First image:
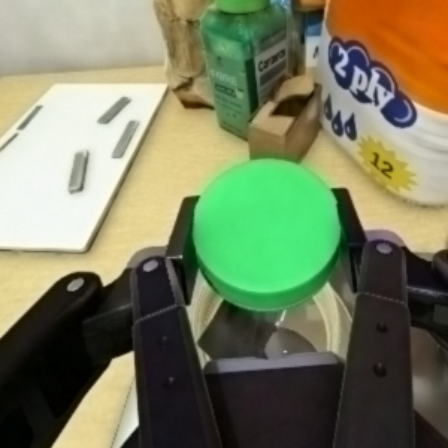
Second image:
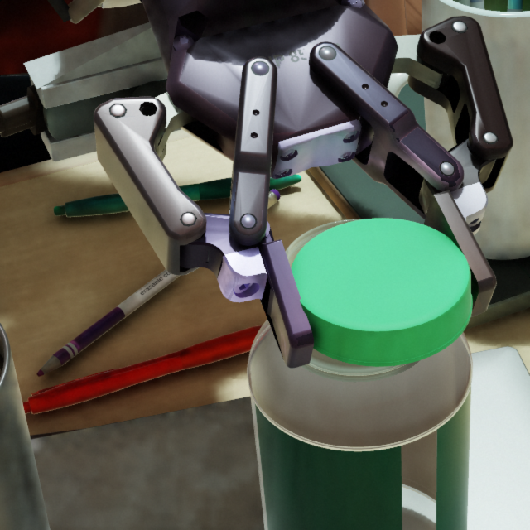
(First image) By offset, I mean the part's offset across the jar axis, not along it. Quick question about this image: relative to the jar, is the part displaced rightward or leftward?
It's displaced rightward.
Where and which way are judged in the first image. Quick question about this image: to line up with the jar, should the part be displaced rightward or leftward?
It should be displaced leftward.
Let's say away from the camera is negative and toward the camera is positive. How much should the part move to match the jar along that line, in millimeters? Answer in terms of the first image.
+27 mm
